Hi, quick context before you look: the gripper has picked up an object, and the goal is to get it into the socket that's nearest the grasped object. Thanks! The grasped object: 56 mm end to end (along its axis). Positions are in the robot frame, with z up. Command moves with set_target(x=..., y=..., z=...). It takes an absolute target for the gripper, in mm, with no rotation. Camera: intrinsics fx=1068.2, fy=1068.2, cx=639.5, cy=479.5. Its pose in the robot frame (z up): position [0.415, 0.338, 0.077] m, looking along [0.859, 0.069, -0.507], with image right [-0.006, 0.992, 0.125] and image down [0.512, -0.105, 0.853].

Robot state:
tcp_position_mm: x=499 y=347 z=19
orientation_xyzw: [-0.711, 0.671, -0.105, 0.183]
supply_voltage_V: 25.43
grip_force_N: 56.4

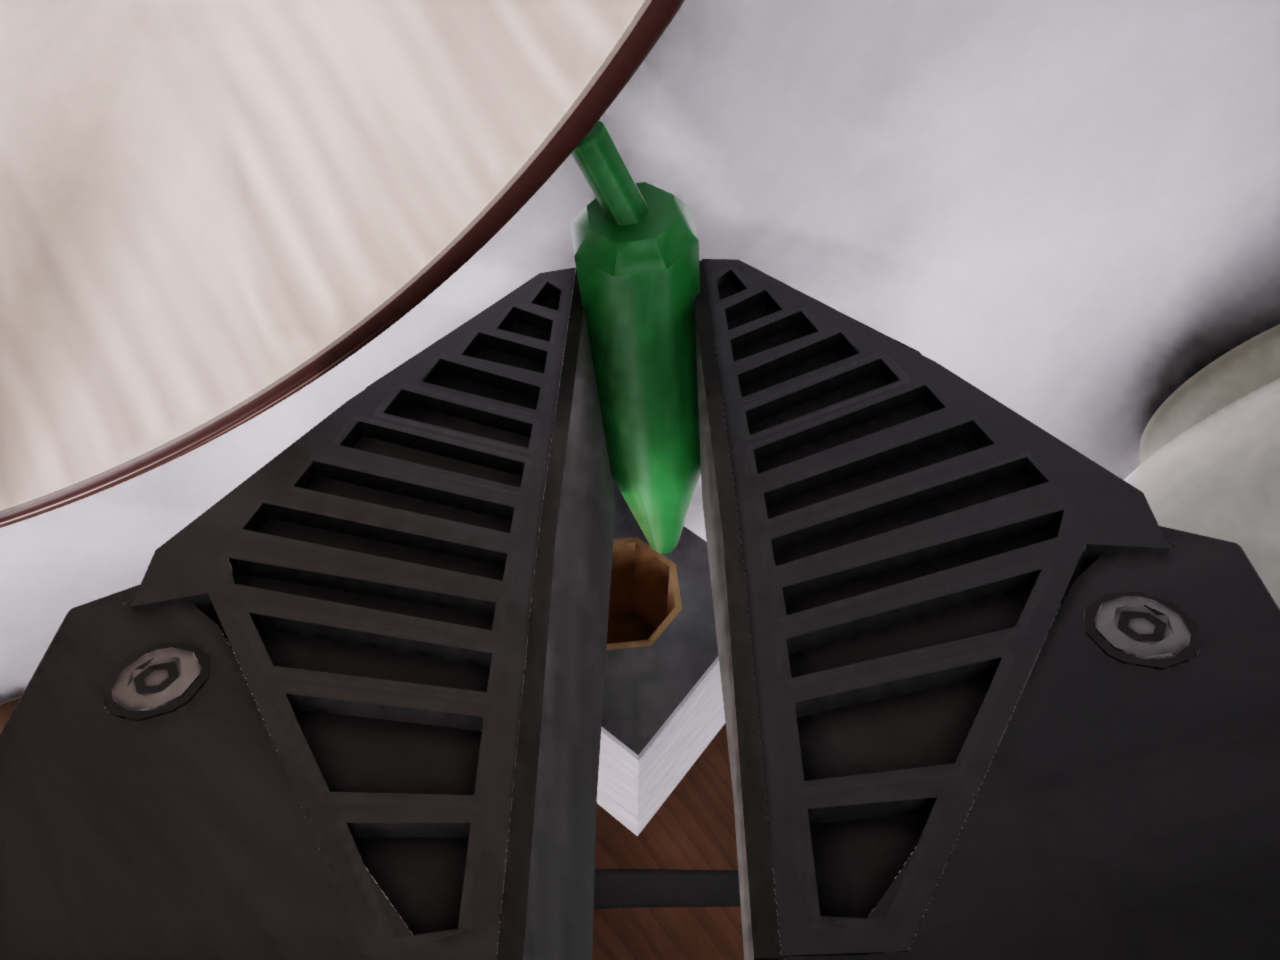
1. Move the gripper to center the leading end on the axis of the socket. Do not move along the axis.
set_target(x=499, y=341, z=23)
